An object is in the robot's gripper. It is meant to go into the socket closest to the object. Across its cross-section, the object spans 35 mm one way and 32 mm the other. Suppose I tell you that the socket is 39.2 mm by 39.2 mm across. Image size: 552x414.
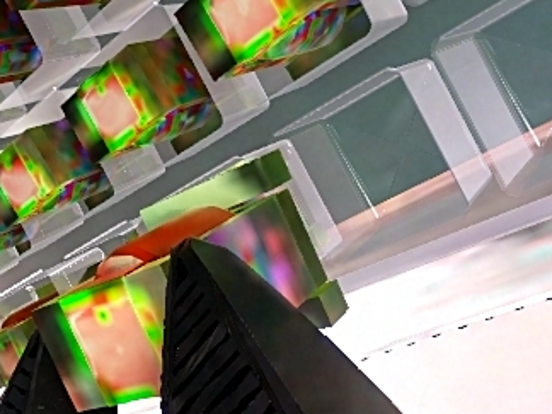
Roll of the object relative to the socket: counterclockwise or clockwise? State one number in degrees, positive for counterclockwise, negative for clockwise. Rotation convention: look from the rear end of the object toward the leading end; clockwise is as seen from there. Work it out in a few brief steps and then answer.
Across its leading end, its midline runs from (232, 179) to (289, 307)
Matched to the socket, that would run from (227, 181) to (294, 306)
So it's rolled about 5° clockwise
Answer: -5
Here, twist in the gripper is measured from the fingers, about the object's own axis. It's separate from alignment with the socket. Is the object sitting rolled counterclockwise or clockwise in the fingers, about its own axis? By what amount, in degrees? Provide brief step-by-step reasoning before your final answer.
Across its leading end, its midline runs from (232, 179) to (289, 307)
Square in the fingers, that would run from (226, 182) to (296, 305)
So it's rolled about 7° clockwise
Answer: clockwise, 7 degrees
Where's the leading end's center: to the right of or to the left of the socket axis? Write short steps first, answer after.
Leading end at (261, 243), socket at (361, 174)
Gap along the axis ≈ 40.5 mm
Pushed straight in, it lands at (334, 195)
Its miss has a component of 25.1 px left
Scale that way ≈ 3.77 px/mm
Offset = 25.1 / 3.77 = 6.7 mm
Answer: left
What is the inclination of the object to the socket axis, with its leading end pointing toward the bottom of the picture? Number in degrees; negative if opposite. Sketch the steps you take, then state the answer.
Leading end at (261, 243)
50 mm back along its center line: (122, 339)
If it were straight, that would be at (118, 339)
The difference has a component of 1.3 px toward the top of the picture
At about 5.32 px/mm, that's 1.3 / 5.32 = 0.2 mm
Its rear end leans asin(0.2 / 50) = 0° that way
Answer: 0
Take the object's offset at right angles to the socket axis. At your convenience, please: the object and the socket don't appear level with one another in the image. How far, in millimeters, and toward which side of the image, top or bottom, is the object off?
Toward the bottom, 6.8 mm
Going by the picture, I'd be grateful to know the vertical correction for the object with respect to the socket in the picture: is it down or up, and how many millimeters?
Up, 6.8 mm
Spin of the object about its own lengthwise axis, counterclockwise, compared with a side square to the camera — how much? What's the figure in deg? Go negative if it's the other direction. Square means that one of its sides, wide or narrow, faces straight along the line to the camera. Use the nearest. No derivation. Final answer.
-13
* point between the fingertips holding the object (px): (131, 277)
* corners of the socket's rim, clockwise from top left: (262, 139), (393, 62), (474, 214), (332, 270)
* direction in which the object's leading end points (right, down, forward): [0.55, -0.31, 0.77]
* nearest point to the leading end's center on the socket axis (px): (291, 220)
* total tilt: 1 degree
